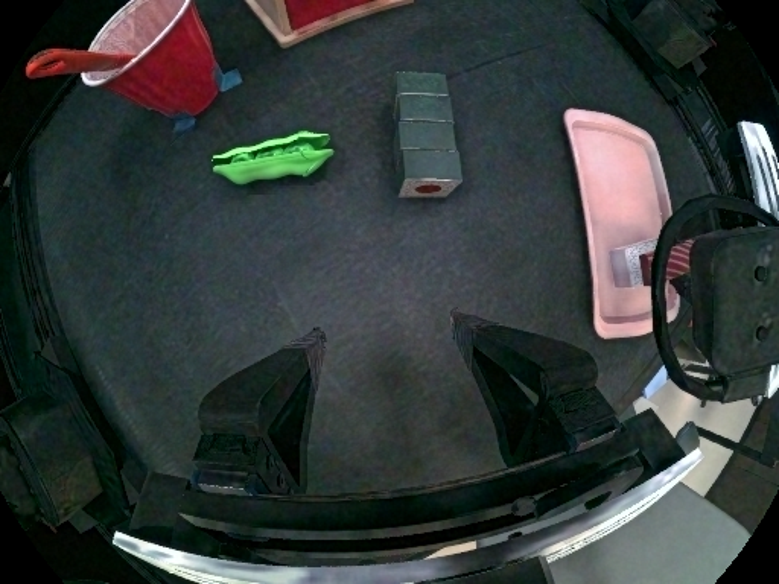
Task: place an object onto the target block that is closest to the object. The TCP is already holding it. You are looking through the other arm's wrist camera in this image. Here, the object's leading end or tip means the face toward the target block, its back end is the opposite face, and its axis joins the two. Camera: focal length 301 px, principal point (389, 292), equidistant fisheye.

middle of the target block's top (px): (650, 261)
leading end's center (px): (667, 261)
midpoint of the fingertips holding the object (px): (668, 261)
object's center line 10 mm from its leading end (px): (675, 261)
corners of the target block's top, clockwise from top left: (625, 248), (664, 236), (670, 272), (632, 289)
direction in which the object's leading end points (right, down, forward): [0.05, -0.05, 1.00]
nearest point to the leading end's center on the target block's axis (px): (675, 259)
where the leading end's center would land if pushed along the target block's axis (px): (641, 263)
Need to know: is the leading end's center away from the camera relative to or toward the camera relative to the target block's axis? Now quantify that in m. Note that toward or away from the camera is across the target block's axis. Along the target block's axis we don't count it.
Hard to tell from this view: somewhere between 0.0170 m toward and 0.0050 m toward. A closer look or another angle would help.
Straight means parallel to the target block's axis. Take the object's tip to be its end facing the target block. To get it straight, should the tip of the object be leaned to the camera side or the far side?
Lean it 7° to the camera side.
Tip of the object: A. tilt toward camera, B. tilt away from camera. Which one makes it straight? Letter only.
A
